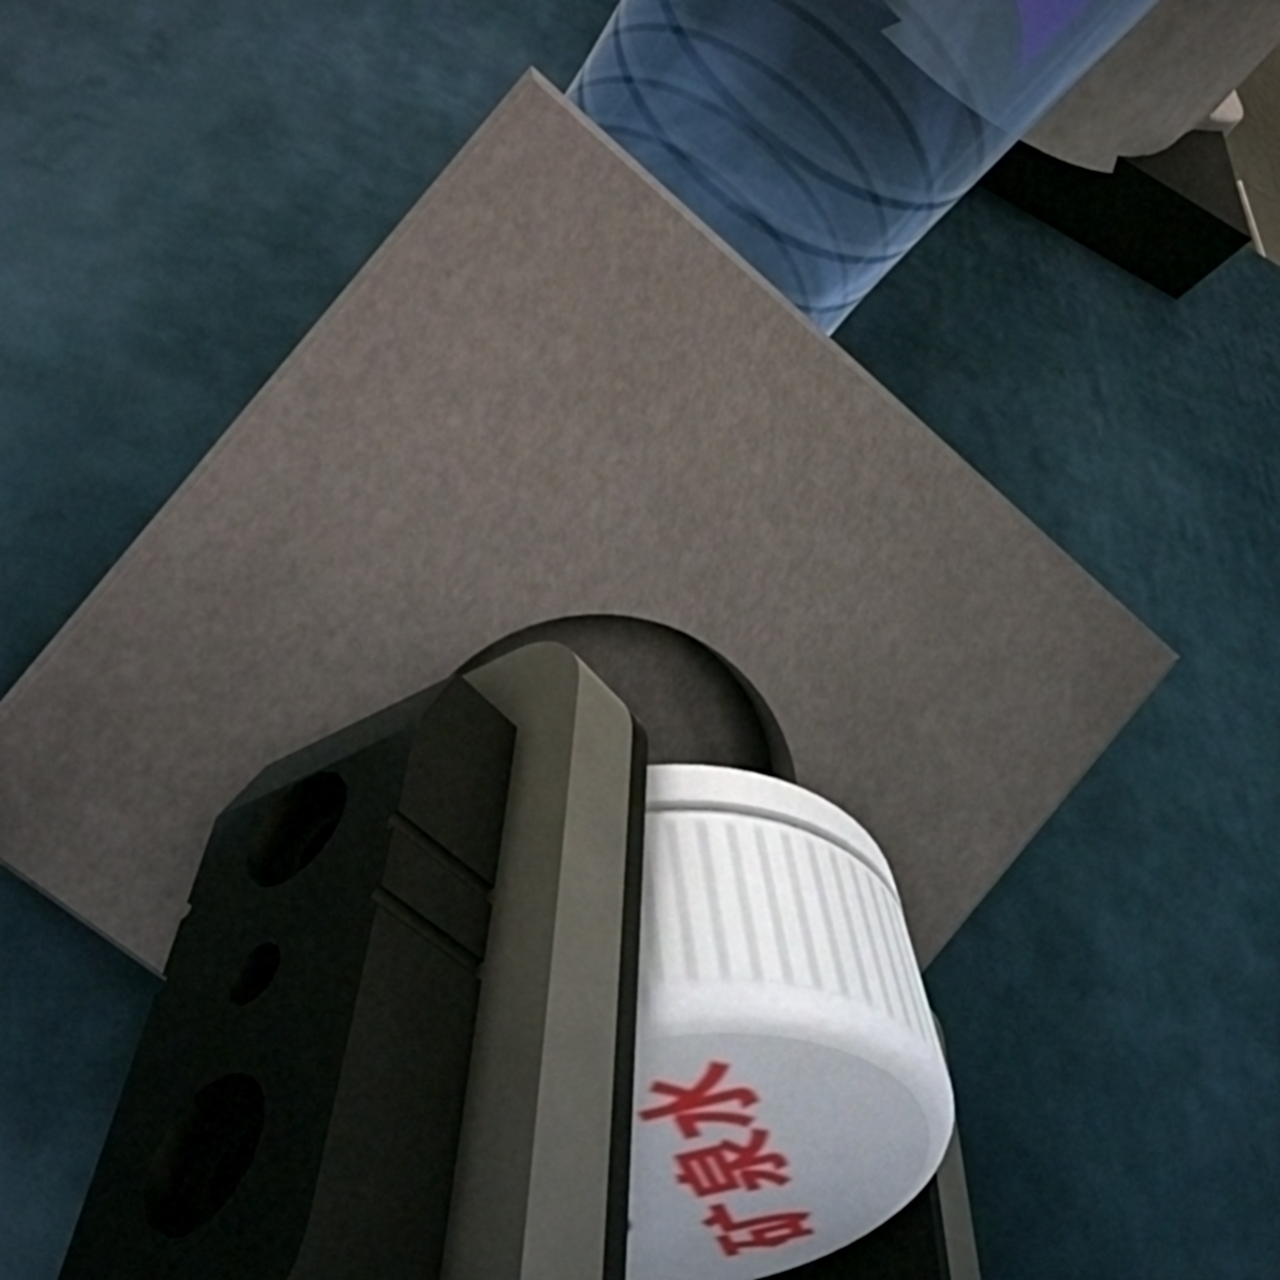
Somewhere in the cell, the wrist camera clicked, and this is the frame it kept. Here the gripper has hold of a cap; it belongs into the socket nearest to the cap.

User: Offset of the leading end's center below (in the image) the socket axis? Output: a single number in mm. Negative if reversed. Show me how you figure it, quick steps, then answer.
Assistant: Leading end at [650, 935], socket at [597, 820]
Gap along the axis ≈ 34.2 mm
Pushed straight in, it lands at [597, 817]
Its miss has a component of 2.9 px up in the image
Scale that way ≈ 10.51 px/mm
Offset = 2.9 / 10.51 = 0.3 mm
Final answer: -0.3
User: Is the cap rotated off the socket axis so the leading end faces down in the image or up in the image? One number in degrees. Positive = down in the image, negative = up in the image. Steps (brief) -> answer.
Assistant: Leading end at [650, 935]
10 mm back along its center line: [666, 1068]
If it were straight, that would be at [675, 989]
The difference has a component of 89.9 px down in the image
At about 16.02 px/mm, that's 89.9 / 16.02 = 5.6 mm
Its tail end leans asin(5.6 / 10) = 34° that way, so its leading end points up in the image
Final answer: -34
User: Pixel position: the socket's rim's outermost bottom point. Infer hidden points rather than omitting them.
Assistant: [598, 1019]
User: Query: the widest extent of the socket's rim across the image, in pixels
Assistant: 415 px
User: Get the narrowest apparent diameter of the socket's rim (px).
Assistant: 399 px
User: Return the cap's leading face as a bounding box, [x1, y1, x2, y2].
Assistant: [402, 762, 893, 1072]
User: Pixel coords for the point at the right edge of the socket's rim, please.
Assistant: [799, 813]
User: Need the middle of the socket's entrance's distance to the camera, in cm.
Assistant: 12.1 cm
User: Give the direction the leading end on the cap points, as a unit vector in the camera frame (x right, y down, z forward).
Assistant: [-0.09, -0.64, 0.76]
